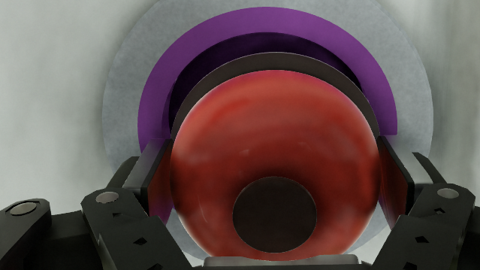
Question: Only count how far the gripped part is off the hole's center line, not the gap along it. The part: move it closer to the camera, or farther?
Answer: Closer
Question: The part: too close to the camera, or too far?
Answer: Too far
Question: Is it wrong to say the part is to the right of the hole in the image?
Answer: No
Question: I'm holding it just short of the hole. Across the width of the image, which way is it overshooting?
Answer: To the right.
